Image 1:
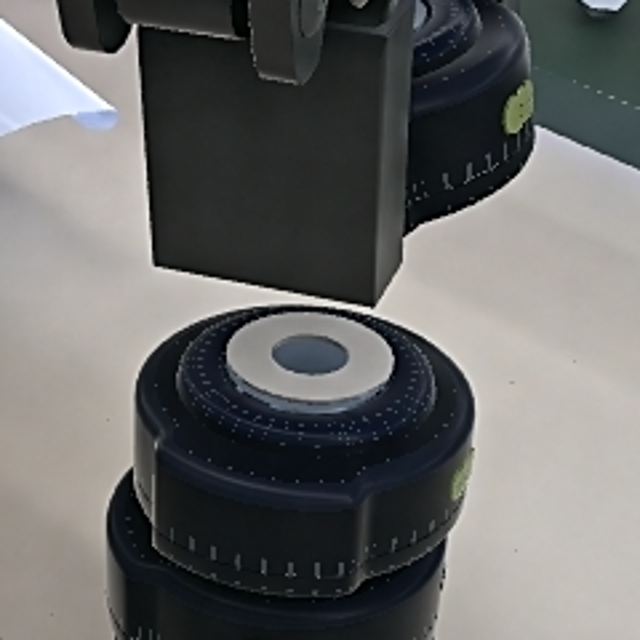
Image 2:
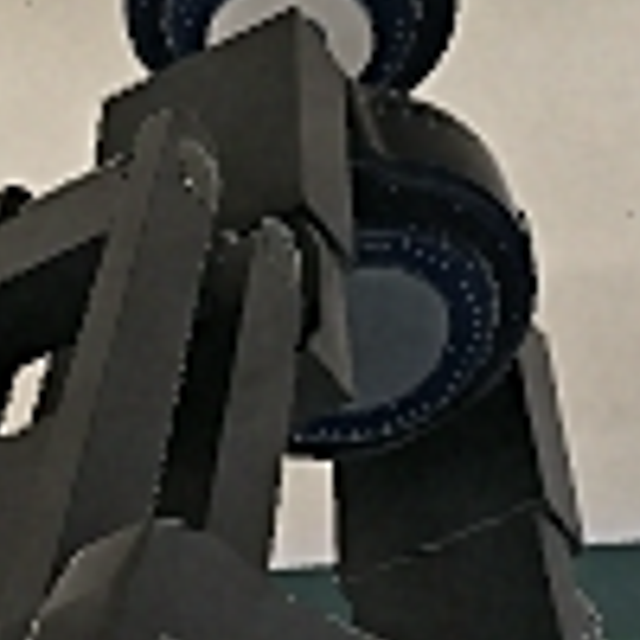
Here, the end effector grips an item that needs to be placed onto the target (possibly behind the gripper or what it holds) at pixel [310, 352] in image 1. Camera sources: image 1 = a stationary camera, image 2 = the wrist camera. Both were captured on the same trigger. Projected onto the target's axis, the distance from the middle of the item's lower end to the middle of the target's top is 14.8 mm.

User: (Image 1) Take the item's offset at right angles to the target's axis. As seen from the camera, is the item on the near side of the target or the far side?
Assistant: far
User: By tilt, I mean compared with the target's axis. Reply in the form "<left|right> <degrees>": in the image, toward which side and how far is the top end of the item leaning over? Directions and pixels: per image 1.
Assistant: left 11
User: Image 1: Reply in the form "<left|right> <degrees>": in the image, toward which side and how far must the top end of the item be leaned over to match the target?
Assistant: right 11
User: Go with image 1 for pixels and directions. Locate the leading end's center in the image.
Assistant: (355, 163)
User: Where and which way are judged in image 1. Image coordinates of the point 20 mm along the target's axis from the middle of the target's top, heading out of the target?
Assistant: (325, 135)
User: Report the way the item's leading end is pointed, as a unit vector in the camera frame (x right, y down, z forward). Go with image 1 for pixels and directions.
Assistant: [0.14, 0.85, 0.51]
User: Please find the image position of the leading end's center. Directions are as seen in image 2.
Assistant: (327, 227)
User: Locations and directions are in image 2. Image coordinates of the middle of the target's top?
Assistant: (290, 44)
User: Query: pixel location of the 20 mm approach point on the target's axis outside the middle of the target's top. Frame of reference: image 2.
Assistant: (294, 224)
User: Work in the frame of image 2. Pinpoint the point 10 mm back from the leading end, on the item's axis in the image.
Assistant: (349, 313)
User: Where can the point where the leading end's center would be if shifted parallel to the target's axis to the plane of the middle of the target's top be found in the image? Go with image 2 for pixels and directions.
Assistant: (322, 97)
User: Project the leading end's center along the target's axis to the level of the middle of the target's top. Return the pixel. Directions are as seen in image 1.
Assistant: (343, 317)
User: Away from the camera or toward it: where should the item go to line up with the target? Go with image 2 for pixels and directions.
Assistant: Toward it
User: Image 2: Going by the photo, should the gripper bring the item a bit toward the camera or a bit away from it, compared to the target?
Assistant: A bit toward the camera, 6.3 mm.
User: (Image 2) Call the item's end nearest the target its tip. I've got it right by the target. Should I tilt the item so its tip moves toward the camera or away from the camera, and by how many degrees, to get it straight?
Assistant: Tip toward the camera, 8°
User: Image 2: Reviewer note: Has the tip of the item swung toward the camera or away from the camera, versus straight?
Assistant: The tip has swung 8° away from the camera.
